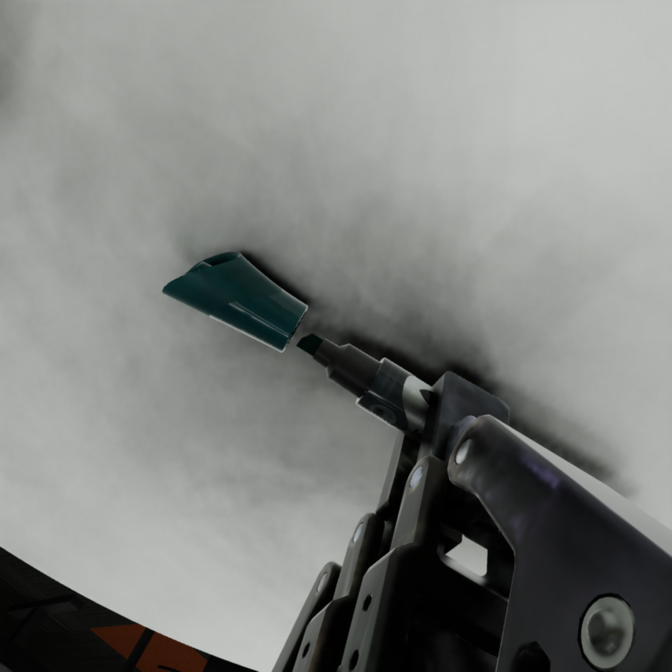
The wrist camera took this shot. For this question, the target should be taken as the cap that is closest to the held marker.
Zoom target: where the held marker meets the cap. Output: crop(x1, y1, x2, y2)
crop(240, 260, 390, 410)
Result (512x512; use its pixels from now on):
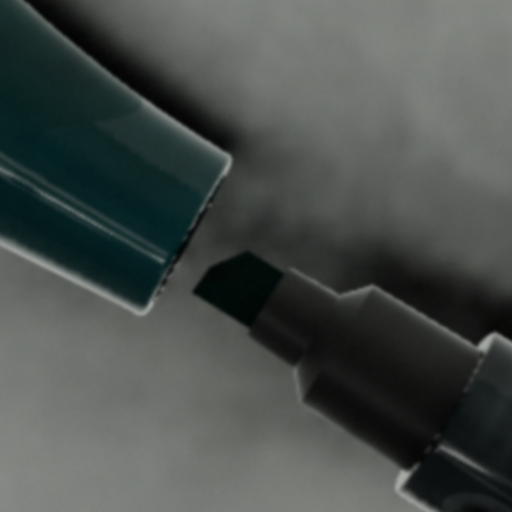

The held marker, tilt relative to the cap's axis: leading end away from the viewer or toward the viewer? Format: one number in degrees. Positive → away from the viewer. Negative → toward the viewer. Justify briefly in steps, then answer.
If it were straight, the held marker would be seen about 89° from end-on
It's seen about 86° from end-on
Its rear end leans 89 - 86 = 3° toward the viewer, so its leading end points away from the viewer
So: 3

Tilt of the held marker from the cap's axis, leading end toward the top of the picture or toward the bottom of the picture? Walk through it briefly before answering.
Leading end at x=205, y=269
20 mm back along its center line: x=399, y=389
If it were straight, that would be at x=404, y=379
The difference has a component of 10.9 px toward the bottom of the picture
At about 11.35 px/mm, that's 10.9 / 11.35 = 1.0 mm
Its rear end leans asin(1.0 / 20) = 3° that way, so its leading end points toward the top of the picture
So: up

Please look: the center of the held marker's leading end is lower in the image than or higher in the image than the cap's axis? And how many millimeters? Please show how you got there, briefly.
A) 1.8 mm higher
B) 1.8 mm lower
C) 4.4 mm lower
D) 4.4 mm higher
Leading end at x=205, y=269, cap at x=188, y=237
Gap along the axis ≈ 2.8 mm
Pushed straight in, it lands at x=178, y=254
Its miss has a component of 20.5 px toward the bottom of the picture
Scale that way ≈ 11.28 px/mm
Offset = 20.5 / 11.28 = 1.8 mm
So: B
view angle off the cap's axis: 88°
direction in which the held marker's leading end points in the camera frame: [-0.85, -0.53, 0.01]
